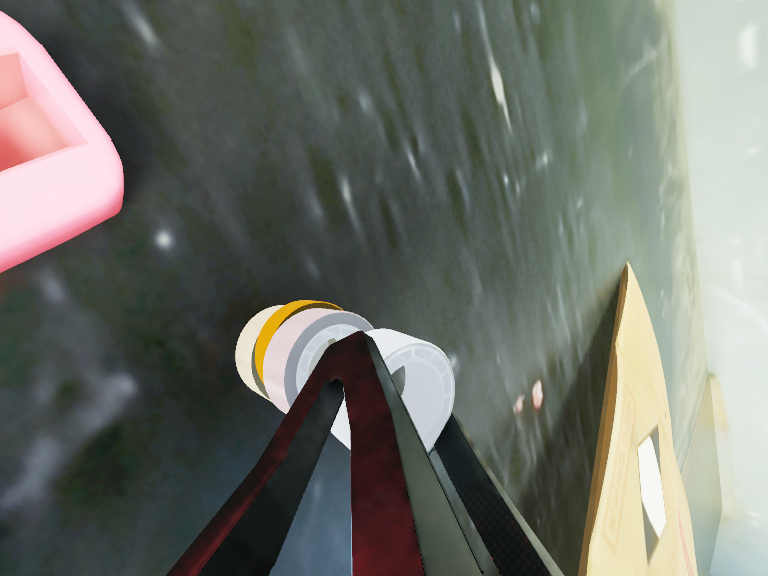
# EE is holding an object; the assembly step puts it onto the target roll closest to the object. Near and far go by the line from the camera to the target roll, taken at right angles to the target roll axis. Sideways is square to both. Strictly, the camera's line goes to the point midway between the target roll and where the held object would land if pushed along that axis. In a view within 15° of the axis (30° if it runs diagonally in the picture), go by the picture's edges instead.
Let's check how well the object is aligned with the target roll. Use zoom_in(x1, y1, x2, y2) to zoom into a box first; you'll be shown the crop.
zoom_in(230, 250, 500, 520)
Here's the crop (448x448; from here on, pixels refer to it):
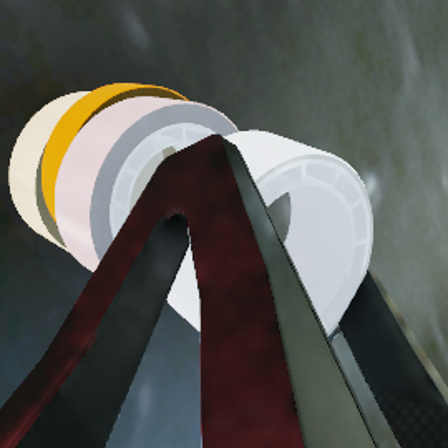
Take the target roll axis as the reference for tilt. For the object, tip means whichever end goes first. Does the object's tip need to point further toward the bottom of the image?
Yes
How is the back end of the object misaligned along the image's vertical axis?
Tilted down
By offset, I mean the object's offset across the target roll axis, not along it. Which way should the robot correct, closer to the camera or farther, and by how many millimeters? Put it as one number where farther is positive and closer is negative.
+3 mm
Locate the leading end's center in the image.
(239, 226)
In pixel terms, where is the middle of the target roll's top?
(180, 200)
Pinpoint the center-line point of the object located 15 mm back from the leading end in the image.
(290, 255)
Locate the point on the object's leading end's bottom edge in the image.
(199, 321)
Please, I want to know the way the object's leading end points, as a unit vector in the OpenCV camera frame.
[-0.60, -0.12, 0.79]
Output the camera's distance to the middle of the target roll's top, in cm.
14.2 cm
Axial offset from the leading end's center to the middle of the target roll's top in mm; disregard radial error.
25 mm
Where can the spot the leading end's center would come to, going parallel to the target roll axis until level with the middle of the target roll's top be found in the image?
(167, 200)
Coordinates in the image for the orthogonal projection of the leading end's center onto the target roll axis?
(253, 225)
